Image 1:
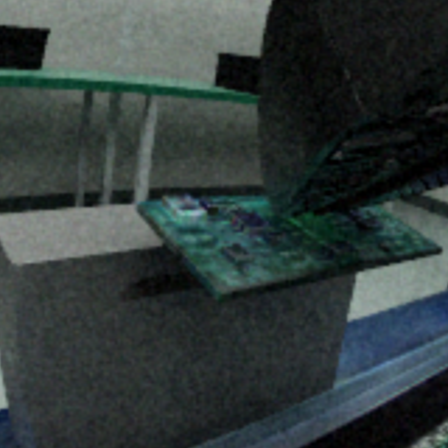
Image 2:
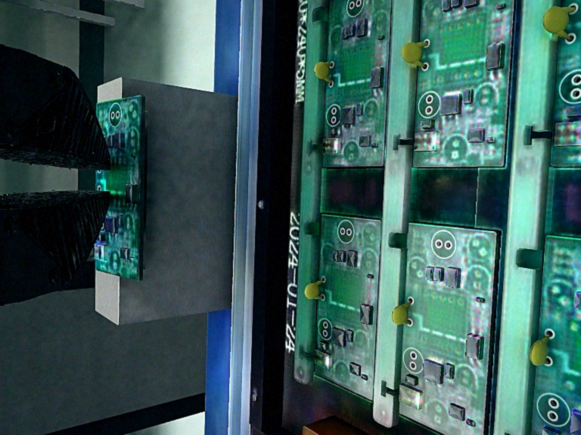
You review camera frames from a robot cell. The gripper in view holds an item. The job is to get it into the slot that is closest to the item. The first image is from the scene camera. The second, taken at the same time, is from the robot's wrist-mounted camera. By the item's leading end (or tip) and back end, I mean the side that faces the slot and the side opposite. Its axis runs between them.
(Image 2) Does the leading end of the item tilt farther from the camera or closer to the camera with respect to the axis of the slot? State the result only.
closer
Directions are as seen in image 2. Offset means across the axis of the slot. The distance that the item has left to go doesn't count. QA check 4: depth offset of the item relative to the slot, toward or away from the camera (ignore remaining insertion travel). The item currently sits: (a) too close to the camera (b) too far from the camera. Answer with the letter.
a
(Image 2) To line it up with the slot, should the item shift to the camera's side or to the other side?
the other side
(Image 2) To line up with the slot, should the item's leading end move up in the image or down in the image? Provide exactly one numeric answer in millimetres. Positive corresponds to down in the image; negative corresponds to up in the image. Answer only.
0.0
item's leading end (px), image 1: (264, 194)
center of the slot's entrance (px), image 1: (245, 270)
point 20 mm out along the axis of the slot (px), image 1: (299, 303)
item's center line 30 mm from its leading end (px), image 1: (353, 260)
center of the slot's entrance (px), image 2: (141, 190)
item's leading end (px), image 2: (95, 187)
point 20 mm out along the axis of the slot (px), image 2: (161, 192)
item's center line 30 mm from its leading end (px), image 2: (136, 189)
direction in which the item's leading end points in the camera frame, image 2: [-0.75, -0.06, 0.66]
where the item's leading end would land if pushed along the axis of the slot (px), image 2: (93, 187)
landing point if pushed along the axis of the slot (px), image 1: (259, 192)
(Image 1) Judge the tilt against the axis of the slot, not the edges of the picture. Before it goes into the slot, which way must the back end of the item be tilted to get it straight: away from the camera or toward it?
The back end must be tilted 4.7° toward the camera.
